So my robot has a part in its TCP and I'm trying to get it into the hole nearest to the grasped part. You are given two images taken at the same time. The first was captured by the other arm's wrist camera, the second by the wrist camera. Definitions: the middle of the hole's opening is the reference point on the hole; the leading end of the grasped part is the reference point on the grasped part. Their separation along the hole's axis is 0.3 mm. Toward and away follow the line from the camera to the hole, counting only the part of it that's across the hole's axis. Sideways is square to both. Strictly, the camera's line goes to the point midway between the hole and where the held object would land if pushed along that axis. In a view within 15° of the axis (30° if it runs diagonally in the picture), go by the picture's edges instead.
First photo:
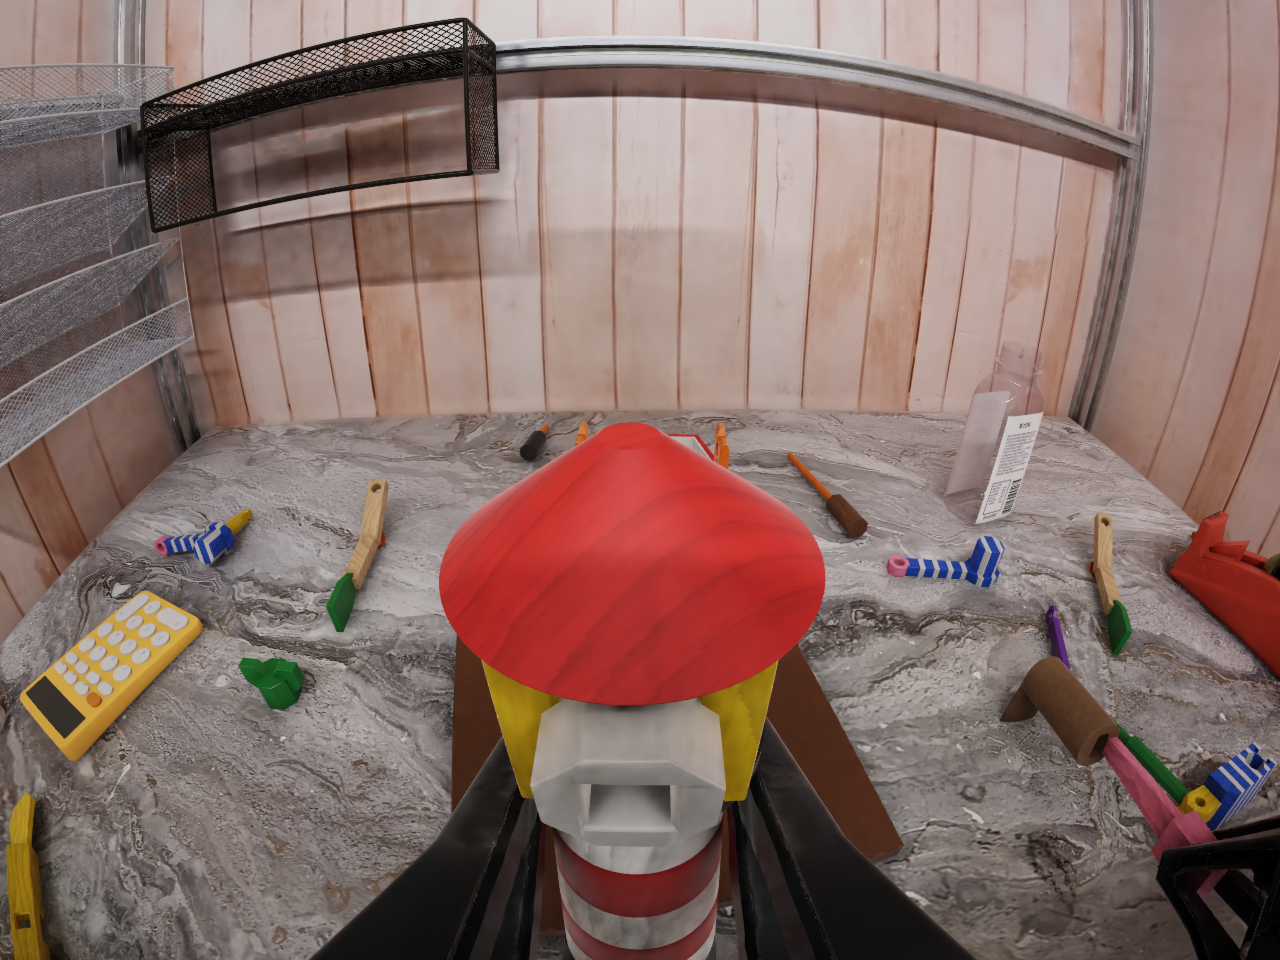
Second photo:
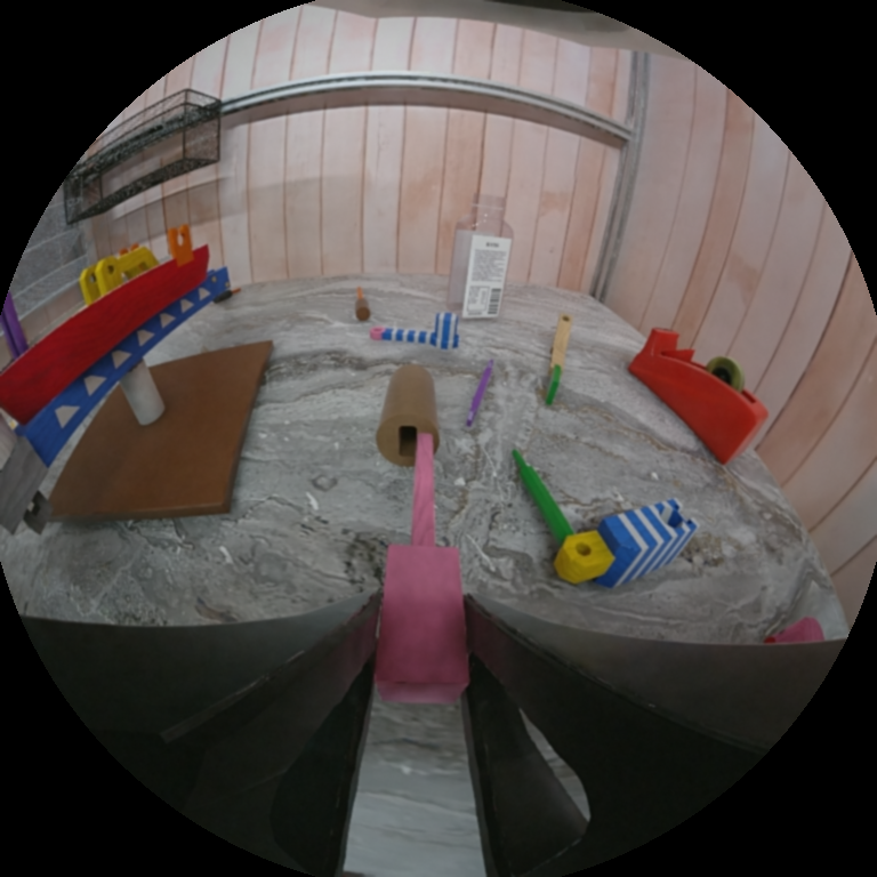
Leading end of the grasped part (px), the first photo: (1108, 744)
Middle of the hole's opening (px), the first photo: (1098, 746)
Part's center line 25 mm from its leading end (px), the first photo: (1134, 778)
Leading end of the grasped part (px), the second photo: (424, 443)
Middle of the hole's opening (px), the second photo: (407, 441)
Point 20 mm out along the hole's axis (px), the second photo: (405, 472)
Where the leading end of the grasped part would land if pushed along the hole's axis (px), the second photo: (424, 442)
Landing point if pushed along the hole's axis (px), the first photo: (1108, 743)
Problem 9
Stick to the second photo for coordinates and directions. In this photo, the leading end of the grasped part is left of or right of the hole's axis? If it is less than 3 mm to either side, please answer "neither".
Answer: Right
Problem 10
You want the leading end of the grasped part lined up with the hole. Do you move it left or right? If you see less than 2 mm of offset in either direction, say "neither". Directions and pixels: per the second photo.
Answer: Left
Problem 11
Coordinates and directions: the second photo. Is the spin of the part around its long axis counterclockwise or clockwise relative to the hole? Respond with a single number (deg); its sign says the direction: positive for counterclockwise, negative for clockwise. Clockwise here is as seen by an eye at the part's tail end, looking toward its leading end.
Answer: -2
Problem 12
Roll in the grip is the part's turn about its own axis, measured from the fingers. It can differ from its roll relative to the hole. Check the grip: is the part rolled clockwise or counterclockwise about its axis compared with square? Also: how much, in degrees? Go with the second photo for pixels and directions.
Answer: 0 degrees
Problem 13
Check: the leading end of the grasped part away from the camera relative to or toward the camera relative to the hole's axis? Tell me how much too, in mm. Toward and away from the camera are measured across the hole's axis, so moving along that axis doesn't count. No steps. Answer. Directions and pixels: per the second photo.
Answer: 0 mm
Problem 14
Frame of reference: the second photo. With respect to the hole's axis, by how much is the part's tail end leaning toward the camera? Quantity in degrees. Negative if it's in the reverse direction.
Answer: 1
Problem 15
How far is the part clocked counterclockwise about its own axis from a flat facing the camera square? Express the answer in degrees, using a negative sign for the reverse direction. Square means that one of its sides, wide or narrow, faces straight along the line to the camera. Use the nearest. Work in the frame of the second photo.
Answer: -2
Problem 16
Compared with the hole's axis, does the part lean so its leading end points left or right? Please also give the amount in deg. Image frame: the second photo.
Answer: Right, 2 degrees
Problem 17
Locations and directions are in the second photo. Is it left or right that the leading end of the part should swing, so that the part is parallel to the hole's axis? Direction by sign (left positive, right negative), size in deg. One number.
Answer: 2
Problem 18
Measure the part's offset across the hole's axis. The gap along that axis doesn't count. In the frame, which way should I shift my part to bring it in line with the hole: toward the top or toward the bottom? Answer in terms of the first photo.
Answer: bottom
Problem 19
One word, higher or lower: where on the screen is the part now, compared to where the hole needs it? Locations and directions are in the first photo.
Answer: higher
